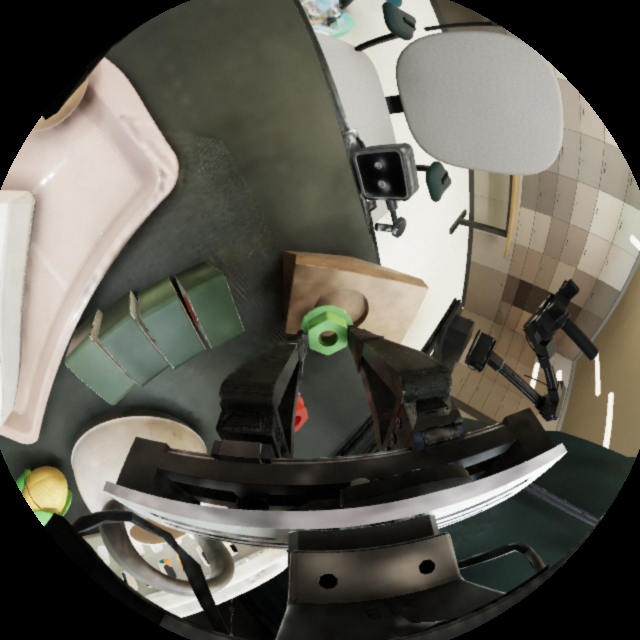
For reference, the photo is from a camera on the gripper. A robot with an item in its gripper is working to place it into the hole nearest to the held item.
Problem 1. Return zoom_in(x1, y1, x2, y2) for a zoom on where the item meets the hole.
zoom_in(260, 220, 430, 390)
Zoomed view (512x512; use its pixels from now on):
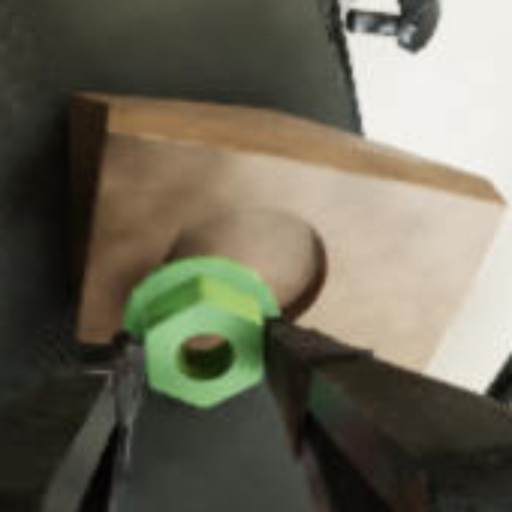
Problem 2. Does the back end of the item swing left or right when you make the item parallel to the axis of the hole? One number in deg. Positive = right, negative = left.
-1.1
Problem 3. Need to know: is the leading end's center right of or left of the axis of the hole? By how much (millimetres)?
left, 11.7 mm
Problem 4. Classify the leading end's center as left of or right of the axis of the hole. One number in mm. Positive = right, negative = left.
-11.7
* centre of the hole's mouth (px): (245, 274)
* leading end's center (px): (200, 323)
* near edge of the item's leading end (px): (189, 254)
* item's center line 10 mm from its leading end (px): (203, 349)
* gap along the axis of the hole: 16.0 mm
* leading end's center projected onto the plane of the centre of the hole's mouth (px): (197, 279)
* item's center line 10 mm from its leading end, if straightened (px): (203, 353)
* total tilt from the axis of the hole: 6.6°
